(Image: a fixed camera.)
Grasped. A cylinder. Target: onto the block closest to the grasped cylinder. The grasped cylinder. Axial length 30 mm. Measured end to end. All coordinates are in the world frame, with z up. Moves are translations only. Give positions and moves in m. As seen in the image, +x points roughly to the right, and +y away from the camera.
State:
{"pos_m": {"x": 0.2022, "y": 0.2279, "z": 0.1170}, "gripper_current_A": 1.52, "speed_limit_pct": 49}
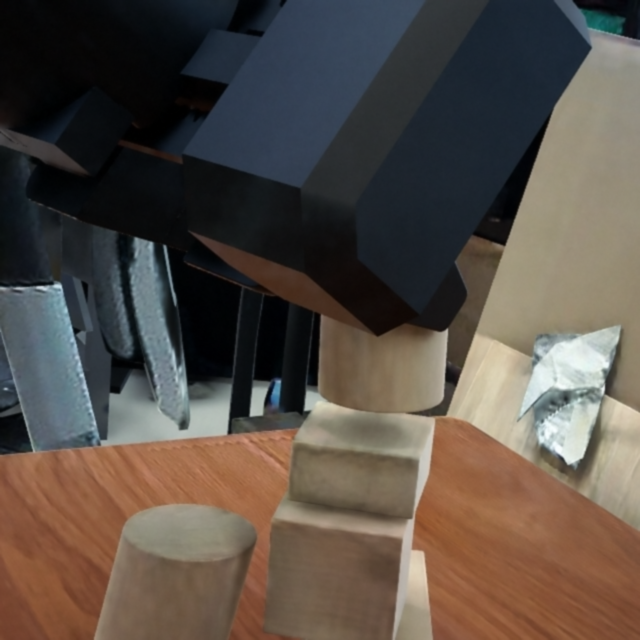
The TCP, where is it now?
{"x": 0.2022, "y": 0.2279, "z": 0.1170}

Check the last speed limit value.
49%
